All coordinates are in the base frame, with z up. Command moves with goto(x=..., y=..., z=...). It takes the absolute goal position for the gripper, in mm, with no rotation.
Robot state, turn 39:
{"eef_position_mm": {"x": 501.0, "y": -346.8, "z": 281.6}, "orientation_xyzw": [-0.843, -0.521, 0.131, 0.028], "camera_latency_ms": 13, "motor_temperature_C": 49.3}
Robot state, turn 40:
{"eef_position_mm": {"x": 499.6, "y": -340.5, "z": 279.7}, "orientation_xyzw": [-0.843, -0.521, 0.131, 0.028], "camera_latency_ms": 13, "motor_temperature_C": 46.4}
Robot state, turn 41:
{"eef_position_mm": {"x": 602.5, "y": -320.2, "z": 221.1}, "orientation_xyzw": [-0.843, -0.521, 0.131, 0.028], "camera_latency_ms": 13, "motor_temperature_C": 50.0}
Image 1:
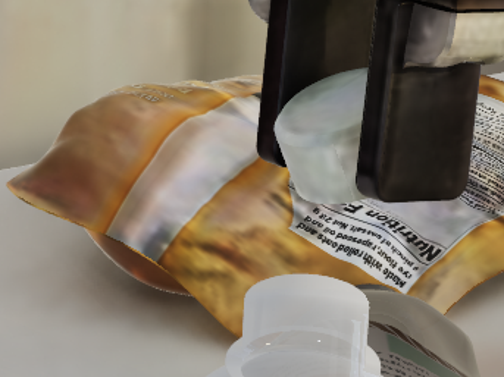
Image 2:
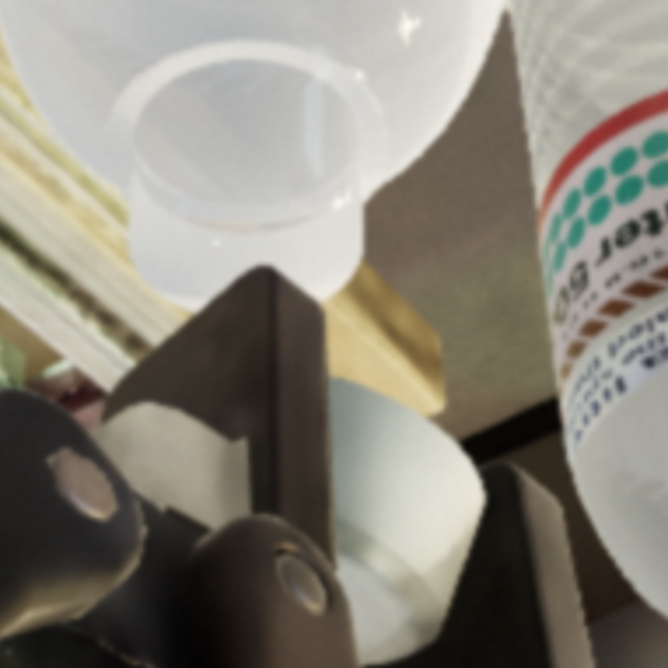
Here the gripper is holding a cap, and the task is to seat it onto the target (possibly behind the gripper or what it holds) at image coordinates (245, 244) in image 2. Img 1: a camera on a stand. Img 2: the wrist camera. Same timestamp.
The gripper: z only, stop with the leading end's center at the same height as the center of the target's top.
goto(x=602.5, y=-320.2, z=191.9)

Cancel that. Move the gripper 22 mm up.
goto(x=602.5, y=-320.2, z=243.1)

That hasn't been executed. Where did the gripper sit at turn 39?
{"x": 501.0, "y": -346.8, "z": 281.6}
